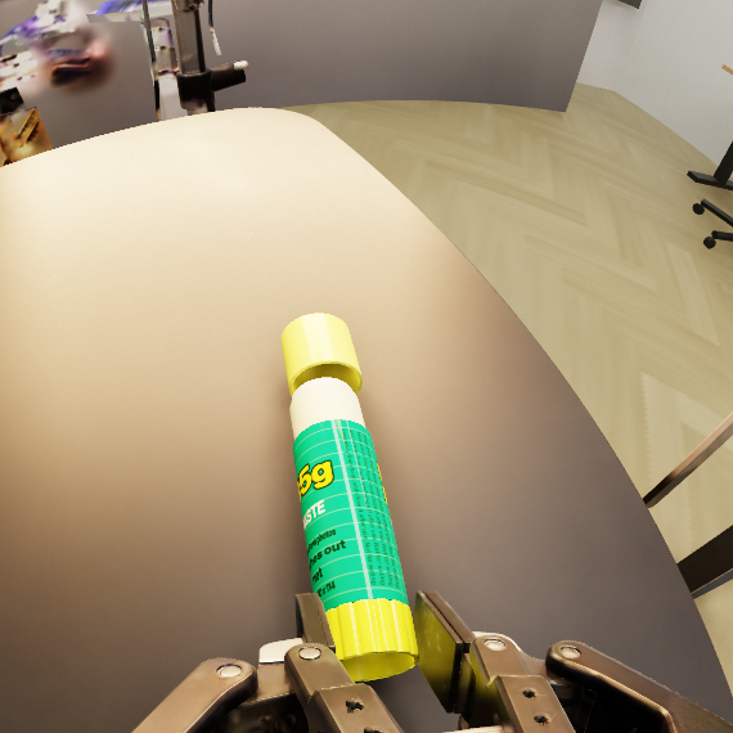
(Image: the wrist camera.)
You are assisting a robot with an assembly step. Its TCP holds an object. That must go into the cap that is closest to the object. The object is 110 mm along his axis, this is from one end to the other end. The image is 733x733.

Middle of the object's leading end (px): [322, 398]
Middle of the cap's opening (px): [326, 386]
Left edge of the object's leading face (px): [291, 404]
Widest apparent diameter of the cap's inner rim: 68 px
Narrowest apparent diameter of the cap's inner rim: 43 px
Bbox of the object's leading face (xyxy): [291, 376, 353, 419]
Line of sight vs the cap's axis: 50°
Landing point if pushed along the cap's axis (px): [319, 382]

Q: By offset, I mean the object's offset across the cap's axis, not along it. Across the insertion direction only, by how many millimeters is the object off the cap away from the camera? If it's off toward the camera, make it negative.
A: -3 mm

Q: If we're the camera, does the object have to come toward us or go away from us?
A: away from us

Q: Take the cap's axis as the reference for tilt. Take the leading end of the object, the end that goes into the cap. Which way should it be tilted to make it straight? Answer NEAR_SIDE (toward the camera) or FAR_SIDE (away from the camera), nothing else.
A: NEAR_SIDE
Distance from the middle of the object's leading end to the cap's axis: 4 mm
